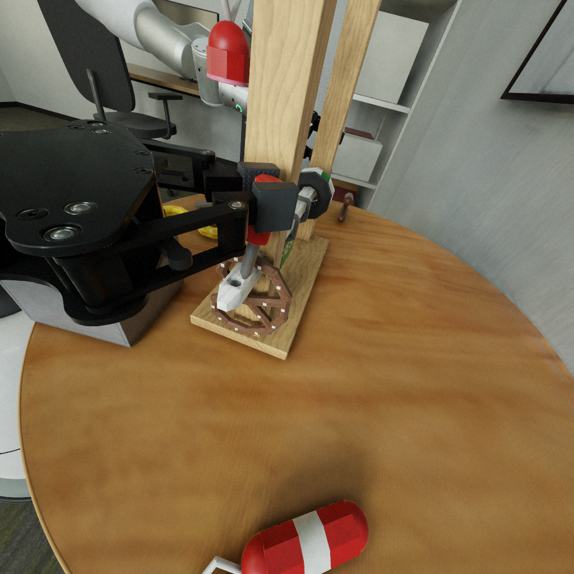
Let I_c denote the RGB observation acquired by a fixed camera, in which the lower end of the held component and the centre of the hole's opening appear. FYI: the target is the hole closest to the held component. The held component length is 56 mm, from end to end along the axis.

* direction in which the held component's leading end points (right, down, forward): [-0.32, 0.71, 0.62]
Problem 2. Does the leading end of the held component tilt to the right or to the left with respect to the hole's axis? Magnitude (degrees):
8° left
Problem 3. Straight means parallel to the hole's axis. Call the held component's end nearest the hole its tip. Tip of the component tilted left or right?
Left
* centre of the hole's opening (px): (235, 280)
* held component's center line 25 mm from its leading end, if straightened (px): (247, 240)
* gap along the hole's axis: 3.5 mm
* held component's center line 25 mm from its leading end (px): (254, 241)
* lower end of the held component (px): (244, 278)
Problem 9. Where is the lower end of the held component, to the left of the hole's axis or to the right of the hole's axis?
right
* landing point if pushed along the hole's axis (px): (243, 282)
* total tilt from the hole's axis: 8°
